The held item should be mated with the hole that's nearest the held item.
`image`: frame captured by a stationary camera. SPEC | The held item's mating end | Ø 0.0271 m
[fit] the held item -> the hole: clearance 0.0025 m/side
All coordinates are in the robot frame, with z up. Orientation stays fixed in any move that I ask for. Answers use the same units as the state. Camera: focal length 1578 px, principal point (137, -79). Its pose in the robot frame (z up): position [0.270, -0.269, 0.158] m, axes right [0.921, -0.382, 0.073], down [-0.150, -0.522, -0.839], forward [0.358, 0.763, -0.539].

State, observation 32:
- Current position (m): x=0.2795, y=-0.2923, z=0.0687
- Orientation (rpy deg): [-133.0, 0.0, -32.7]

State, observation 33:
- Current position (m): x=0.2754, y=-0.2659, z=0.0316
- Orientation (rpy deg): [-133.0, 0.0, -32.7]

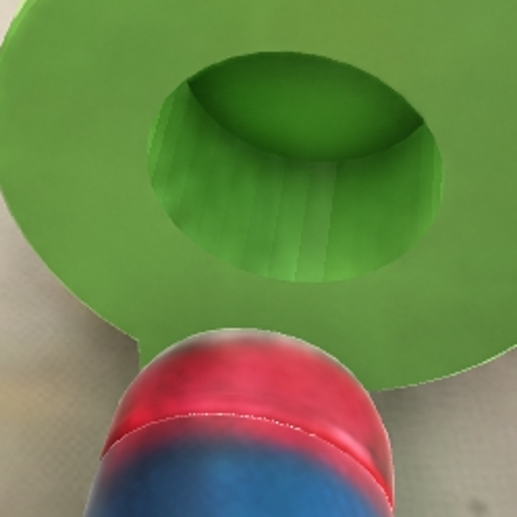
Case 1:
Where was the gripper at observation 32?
x=0.2795, y=-0.2923, z=0.0687
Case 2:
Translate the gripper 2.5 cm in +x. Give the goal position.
x=0.3004, y=-0.2659, z=0.0316
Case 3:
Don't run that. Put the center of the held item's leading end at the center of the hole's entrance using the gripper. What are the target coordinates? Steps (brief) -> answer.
Now at x=0.2754, y=-0.2659, z=0.0316
Move by x=0.0163, y=0.0251, z=0.0017
x: 0.2754 + 0.0163 = 0.2917
y: -0.2659 + 0.0251 = -0.2408
z: 0.0316 + 0.0017 = 0.0333
Answer: x=0.2917, y=-0.2408, z=0.0333
